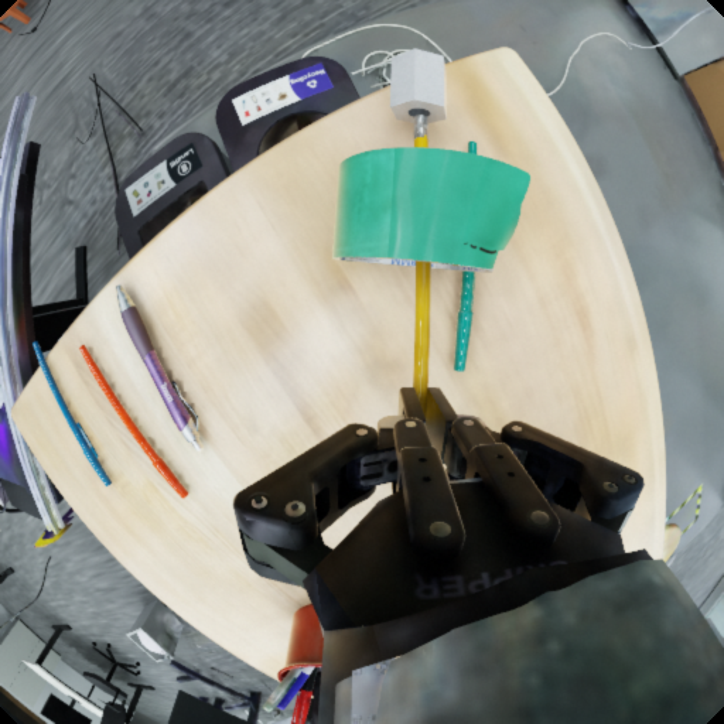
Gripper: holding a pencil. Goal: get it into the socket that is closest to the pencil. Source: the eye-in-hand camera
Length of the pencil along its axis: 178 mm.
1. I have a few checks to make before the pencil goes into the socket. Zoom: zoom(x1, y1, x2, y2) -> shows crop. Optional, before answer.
zoom(340, 50, 490, 200)
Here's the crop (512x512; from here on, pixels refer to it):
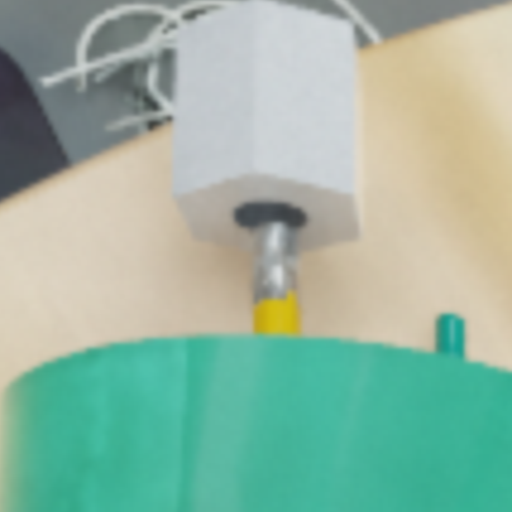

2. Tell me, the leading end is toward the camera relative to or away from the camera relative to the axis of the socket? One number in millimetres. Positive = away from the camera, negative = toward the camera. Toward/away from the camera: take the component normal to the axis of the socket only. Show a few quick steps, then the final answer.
Leading end at (274, 235), socket at (269, 217)
Gap along the axis ≈ 3.6 mm
Pushed straight in, it lands at (274, 216)
Its miss has a component of 0.9 px toward the camera
Scale that way ≈ 2.63 px/mm
Offset = 0.9 / 2.63 = 0.3 mm
Final answer: -0.3

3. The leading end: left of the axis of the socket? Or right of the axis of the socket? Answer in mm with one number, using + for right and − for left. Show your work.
Leading end at (274, 235), socket at (269, 217)
Gap along the axis ≈ 3.6 mm
Pushed straight in, it lands at (274, 216)
Its miss has a component of 4.6 px right
Scale that way ≈ 6.24 px/mm
Offset = 4.6 / 6.24 = 0.7 mm
Final answer: 0.7

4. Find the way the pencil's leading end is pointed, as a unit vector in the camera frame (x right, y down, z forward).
[0.02, -0.99, -0.11]

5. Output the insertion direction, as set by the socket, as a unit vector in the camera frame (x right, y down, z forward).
[0.05, -0.97, -0.25]

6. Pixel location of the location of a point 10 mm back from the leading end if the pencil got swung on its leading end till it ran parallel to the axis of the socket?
(273, 288)
